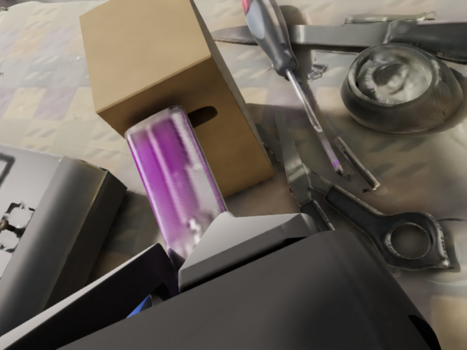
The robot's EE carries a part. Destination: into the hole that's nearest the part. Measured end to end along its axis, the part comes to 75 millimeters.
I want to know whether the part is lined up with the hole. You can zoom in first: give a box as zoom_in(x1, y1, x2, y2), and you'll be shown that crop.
zoom_in(10, 20, 270, 280)
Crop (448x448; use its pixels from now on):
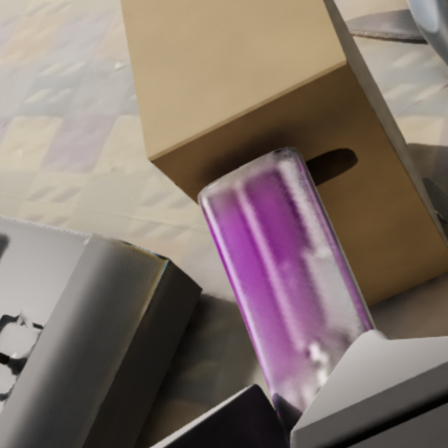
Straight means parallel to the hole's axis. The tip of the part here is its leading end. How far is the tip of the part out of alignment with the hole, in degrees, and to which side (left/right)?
5 degrees, left
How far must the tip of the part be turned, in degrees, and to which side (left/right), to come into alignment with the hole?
5 degrees, right
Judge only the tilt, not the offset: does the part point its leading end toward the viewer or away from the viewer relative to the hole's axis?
Toward
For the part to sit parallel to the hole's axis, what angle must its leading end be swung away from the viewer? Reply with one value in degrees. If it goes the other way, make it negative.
+13
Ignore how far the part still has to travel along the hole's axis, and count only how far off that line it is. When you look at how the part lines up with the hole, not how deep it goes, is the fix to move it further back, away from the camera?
Yes
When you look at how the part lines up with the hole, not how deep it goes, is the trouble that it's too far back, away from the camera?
No
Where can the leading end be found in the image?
(246, 172)
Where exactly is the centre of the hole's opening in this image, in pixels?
(304, 177)
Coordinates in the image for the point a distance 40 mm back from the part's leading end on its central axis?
(314, 351)
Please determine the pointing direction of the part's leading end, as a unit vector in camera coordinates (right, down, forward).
[-0.38, -0.88, 0.29]
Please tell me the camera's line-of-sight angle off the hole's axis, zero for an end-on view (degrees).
51 deg
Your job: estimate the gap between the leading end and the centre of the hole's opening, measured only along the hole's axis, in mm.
4 mm
